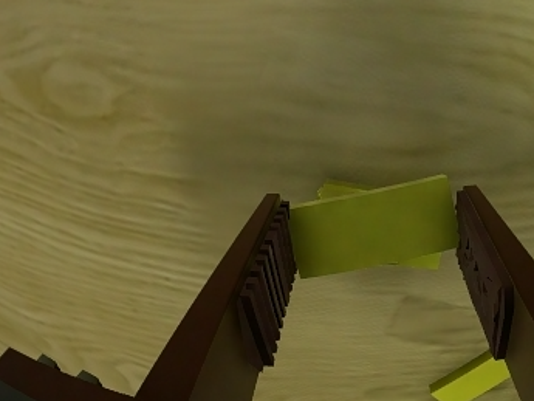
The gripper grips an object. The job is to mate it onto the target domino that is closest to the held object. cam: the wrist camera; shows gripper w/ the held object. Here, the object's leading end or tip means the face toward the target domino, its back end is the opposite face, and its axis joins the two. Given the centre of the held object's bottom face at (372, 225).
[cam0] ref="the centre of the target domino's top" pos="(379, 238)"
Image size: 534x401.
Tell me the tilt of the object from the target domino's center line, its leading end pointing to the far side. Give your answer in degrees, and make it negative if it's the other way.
+9

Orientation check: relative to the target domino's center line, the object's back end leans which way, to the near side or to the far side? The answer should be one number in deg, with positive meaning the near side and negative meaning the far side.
+9

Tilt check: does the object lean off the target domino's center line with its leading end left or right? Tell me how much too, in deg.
0 deg

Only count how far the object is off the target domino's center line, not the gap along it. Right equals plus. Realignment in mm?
2 mm

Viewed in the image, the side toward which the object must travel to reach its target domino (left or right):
Right

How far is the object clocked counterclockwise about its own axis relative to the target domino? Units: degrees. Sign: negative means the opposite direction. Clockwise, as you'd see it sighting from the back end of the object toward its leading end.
+21

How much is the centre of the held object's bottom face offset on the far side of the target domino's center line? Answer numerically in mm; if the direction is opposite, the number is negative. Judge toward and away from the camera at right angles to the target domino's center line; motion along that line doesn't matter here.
-15

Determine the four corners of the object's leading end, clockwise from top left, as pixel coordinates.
(287, 205), (443, 173), (458, 239), (305, 271)

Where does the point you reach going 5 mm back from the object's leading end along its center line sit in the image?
(372, 229)

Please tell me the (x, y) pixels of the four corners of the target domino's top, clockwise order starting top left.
(318, 201), (448, 220), (438, 270), (312, 253)

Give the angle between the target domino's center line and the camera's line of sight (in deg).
25

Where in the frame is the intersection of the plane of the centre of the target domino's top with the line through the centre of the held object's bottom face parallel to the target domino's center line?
(374, 197)

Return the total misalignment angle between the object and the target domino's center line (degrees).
9

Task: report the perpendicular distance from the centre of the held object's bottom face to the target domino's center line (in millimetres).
16
